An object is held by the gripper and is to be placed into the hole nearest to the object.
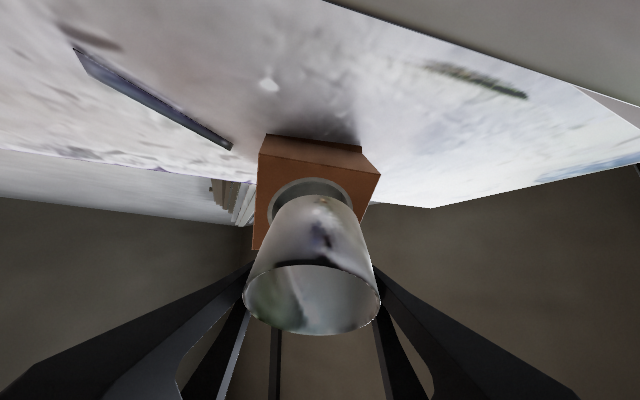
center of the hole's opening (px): (311, 216)
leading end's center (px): (316, 228)
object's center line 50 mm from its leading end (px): (312, 301)
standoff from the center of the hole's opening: 32.6 mm
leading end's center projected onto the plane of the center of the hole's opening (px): (312, 202)
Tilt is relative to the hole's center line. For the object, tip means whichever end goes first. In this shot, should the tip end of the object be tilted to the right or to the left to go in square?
It should be tilted to the left.
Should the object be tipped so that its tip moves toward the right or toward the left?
Its tip should move toward the left.
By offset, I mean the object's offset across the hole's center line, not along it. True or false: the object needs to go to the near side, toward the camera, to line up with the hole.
False
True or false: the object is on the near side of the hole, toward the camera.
True
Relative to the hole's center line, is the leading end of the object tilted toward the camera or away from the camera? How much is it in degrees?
toward, 1.4 degrees
